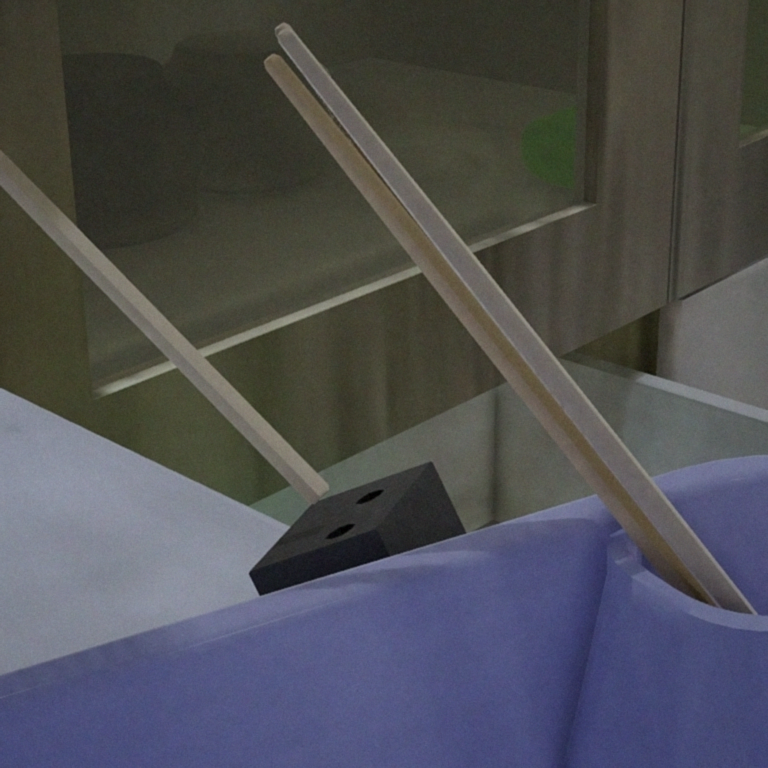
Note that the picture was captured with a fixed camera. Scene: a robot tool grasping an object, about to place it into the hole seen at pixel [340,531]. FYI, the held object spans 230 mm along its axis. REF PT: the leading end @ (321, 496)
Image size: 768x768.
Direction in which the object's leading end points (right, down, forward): [0.70, 0.71, -0.06]

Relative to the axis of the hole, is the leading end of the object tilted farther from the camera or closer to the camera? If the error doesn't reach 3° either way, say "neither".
Closer
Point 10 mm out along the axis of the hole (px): (321, 494)
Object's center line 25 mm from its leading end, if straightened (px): (275, 404)

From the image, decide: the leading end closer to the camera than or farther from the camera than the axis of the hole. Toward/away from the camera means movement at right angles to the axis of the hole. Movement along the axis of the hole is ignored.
Farther

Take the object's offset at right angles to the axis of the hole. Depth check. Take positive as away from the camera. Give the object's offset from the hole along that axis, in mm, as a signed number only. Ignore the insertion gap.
+9.5
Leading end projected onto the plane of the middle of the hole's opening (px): (334, 523)
